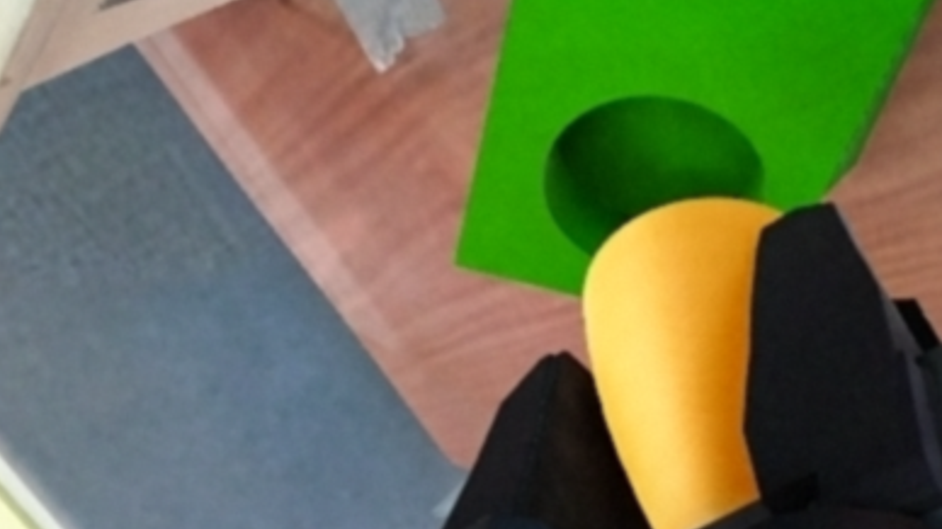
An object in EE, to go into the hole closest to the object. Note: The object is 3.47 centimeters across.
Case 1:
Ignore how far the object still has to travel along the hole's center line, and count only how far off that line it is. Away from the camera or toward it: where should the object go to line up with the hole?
Away from it
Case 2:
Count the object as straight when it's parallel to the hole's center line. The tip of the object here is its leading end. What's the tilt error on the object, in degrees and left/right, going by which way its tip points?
6° left
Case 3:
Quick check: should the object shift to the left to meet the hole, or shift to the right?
It should shift to the left.
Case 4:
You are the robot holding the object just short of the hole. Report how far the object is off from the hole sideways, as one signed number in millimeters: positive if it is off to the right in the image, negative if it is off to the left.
+8.9 mm
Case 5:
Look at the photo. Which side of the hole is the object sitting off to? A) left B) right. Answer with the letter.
B
